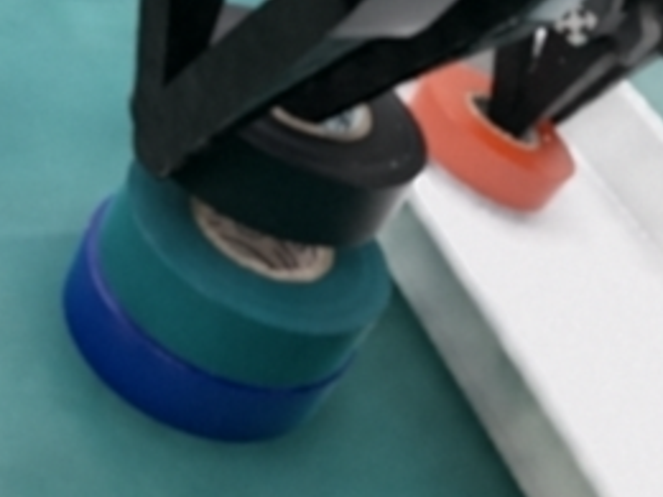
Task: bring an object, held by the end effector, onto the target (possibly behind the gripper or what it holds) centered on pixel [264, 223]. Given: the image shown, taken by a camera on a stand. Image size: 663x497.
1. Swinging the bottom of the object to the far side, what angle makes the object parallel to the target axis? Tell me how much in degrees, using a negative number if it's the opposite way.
-0.9
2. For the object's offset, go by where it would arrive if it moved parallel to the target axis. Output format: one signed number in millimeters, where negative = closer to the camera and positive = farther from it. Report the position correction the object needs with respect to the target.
-11
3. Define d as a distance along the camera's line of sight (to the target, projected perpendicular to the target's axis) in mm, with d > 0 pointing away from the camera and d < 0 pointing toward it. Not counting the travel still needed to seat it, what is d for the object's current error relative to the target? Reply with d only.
11
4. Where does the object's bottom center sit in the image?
(263, 147)
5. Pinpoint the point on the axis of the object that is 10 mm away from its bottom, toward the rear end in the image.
(282, 115)
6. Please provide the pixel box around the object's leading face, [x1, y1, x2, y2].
[128, 61, 388, 249]
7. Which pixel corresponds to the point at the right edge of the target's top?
(391, 297)
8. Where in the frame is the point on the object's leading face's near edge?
(219, 215)
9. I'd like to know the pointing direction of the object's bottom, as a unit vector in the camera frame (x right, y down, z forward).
[-0.54, 0.58, 0.62]
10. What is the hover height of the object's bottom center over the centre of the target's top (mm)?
11 mm
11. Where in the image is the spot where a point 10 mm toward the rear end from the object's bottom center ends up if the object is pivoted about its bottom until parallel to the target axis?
(282, 115)
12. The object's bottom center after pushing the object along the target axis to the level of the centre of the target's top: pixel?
(242, 182)
